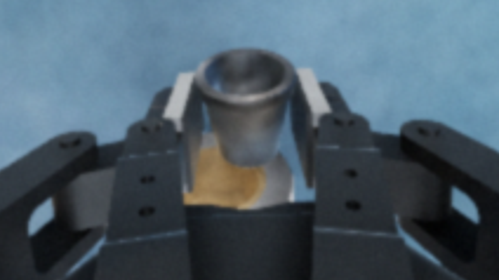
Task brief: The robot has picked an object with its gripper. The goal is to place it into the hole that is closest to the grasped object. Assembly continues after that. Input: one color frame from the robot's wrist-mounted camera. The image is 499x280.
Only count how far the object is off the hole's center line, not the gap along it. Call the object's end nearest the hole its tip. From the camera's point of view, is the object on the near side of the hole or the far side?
The far side.

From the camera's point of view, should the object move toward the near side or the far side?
Toward the near side.

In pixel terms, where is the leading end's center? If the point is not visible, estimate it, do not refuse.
(248, 148)

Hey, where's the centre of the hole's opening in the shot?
(216, 179)

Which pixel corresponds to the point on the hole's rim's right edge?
(259, 175)

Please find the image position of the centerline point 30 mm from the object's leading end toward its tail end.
(245, 74)

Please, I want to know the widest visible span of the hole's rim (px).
86 px

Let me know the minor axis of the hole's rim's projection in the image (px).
62 px

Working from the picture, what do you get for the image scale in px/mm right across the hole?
3.1

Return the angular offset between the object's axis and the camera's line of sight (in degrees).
49°

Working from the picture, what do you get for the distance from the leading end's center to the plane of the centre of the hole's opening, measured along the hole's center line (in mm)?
2.5 mm

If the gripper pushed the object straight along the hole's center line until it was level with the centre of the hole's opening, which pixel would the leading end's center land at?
(248, 154)

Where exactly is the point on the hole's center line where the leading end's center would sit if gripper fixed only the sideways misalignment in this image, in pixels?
(215, 173)

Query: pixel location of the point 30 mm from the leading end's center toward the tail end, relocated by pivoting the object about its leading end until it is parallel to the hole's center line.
(244, 73)

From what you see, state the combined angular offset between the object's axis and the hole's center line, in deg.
1°
